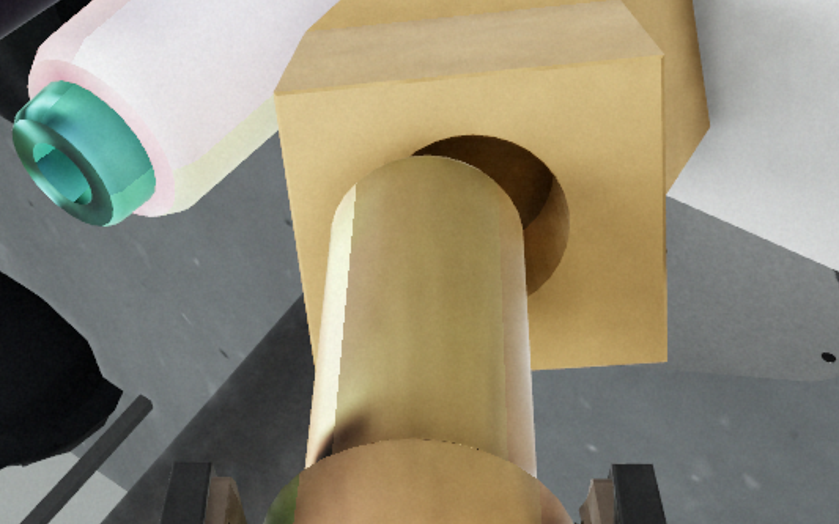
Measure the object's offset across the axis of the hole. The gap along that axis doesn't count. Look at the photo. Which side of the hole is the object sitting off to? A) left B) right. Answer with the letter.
A
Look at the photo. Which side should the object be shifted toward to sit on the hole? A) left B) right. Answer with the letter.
B
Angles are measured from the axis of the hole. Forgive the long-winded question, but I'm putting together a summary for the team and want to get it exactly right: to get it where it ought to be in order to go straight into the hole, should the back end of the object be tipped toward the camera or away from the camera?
Toward
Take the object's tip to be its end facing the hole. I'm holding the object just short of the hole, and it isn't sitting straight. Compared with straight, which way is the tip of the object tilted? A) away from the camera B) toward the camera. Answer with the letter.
B
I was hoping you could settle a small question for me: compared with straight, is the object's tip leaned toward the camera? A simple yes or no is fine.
Yes
